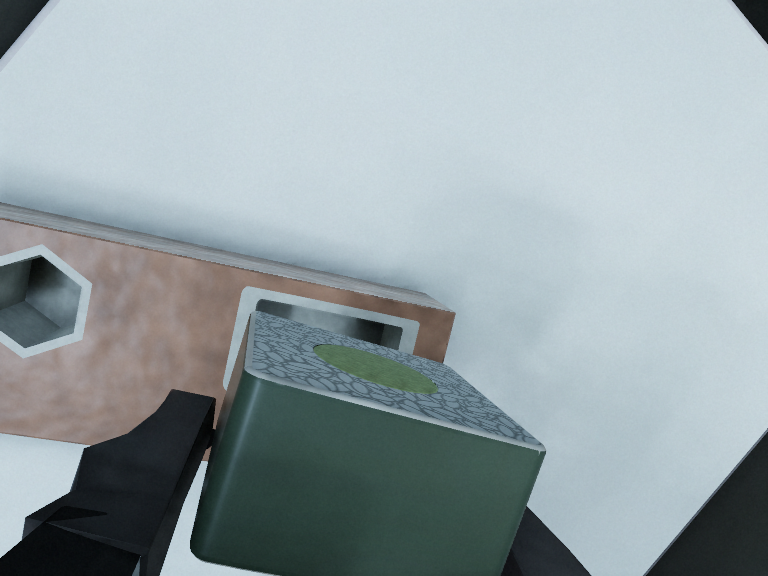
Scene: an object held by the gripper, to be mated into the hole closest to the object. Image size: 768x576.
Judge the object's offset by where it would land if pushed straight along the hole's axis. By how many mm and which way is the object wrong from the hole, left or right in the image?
0.8 mm left
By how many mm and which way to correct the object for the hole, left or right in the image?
0.8 mm right
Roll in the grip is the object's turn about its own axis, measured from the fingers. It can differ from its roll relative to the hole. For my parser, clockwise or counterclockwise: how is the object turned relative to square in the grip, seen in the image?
clockwise
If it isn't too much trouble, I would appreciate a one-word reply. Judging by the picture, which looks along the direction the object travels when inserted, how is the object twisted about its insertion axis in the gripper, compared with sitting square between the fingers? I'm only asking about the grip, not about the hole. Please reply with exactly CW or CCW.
CW
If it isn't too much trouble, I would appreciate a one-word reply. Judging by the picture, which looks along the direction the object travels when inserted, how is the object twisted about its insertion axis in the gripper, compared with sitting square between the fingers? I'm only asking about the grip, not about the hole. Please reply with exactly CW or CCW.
CW
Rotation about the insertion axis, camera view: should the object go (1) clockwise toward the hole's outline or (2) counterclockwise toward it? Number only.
2
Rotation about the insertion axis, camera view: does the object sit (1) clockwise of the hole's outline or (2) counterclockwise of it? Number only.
1
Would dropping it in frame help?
Yes
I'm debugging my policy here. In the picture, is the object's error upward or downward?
Upward
